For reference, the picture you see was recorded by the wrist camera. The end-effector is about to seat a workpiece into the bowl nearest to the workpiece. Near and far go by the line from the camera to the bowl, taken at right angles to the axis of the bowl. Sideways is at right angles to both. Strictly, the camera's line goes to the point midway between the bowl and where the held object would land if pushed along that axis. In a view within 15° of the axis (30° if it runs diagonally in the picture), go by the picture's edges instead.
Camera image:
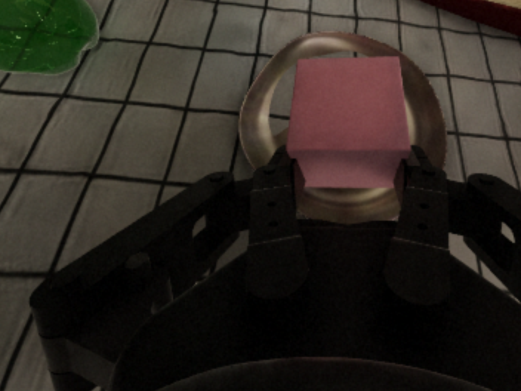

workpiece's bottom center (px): (348, 145)
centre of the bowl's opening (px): (345, 113)
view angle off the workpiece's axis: 24.8°
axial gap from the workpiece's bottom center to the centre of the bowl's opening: 13.7 mm
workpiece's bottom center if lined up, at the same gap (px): (349, 105)
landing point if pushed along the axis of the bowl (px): (344, 151)
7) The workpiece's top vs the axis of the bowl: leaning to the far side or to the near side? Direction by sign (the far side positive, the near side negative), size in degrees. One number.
1.7
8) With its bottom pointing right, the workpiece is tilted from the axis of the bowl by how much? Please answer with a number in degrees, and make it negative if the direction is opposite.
13.9
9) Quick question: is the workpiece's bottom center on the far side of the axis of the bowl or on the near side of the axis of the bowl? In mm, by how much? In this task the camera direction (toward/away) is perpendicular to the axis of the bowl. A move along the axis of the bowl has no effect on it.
23.1 mm to the near side
